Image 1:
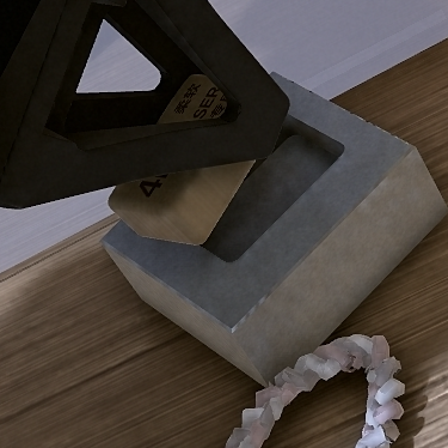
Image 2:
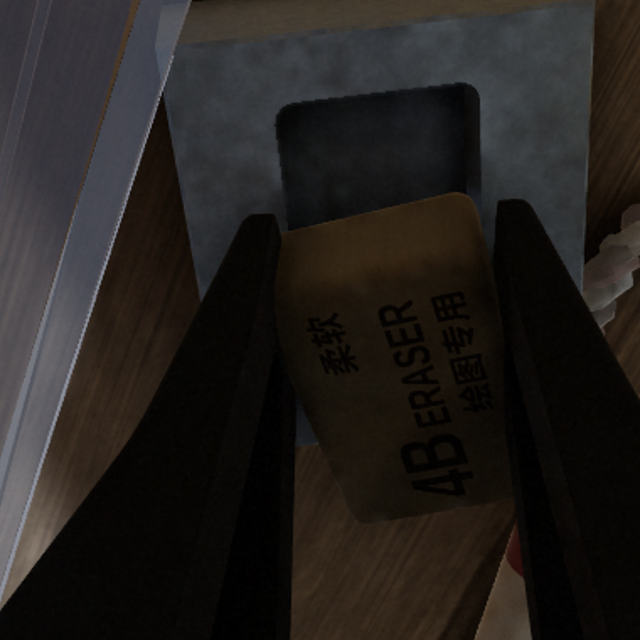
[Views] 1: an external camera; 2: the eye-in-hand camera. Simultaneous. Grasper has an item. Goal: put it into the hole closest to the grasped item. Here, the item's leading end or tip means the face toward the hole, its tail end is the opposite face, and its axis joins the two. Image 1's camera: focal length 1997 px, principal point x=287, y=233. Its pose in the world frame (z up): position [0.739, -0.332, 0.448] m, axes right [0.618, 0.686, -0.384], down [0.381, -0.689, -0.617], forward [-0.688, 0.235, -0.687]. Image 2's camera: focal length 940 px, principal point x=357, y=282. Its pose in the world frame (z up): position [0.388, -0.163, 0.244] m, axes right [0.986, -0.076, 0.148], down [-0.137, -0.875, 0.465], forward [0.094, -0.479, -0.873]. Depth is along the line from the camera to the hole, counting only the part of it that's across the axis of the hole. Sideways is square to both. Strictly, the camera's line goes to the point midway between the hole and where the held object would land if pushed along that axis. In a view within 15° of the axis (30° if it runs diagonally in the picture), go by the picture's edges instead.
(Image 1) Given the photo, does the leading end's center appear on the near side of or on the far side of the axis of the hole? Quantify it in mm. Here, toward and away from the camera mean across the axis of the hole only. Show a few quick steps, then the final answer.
Image 1: leading end at x=213, y=175, hole at x=256, y=185
Image 2: leading end at x=407, y=333, hole at x=387, y=237
Let g be the gap along the axis, d the offset away from image 1's camera, and s the offset to the right in image 1
s ≈ -7.4 mm
In image 1 it looks 7.3 mm out along the axis: 0.75 g + 0.67 d + 0.01 s = 7.3
In image 2 it looks 12.1 mm out along the axis: 0.46 g - 0.51 d - 0.73 s = 12.1
Solving: g = 11.9 mm, d = -2.4 mm
Final answer: 2.4 mm to the near side
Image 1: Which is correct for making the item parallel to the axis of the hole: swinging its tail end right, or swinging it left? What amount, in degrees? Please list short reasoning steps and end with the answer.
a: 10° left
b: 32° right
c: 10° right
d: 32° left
Leading end at x=213, y=175
10 mm back along its center line: x=187, y=149
If it were straight, that would be at x=195, y=147
The difference has a component of 8.0 px left
At about 4.38 px/mm, that's 8.0 / 4.38 = 1.8 mm
Its tail end leans asin(1.8 / 10) = 10° that way, so its leading end points right
Final answer: c
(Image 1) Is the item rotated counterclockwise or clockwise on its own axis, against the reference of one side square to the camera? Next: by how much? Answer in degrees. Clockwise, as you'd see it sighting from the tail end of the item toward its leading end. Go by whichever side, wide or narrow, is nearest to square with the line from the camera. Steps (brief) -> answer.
Across its leading end, its midline runs from x=170, y=243 to x=254, y=109
Square to the camera, that would run from x=154, y=235 to x=272, y=116
So it's rolled about 23° counterclockwise
Final answer: 23° counterclockwise
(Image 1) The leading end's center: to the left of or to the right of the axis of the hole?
Left
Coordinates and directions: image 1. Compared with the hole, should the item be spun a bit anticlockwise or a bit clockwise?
clockwise
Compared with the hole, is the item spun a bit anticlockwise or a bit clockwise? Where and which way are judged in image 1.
anticlockwise
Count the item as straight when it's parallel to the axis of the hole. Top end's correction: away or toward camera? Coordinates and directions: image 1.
toward
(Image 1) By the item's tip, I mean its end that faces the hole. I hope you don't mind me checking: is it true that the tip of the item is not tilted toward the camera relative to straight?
No
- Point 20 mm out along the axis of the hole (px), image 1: x=222, y=130
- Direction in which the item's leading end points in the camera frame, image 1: [0.58, 0.58, 0.58]
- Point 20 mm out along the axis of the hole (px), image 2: x=417, y=311
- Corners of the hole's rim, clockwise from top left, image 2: x=272, y=105, x=479, y=80, x=483, y=349, x=306, y=375
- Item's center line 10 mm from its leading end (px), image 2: x=409, y=387
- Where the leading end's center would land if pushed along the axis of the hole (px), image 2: x=390, y=288
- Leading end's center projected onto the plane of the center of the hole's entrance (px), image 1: x=234, y=208
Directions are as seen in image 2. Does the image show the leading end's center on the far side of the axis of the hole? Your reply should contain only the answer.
Yes
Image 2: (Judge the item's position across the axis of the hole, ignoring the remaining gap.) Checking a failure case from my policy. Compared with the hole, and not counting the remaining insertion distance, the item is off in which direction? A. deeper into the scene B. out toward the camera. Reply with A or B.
A
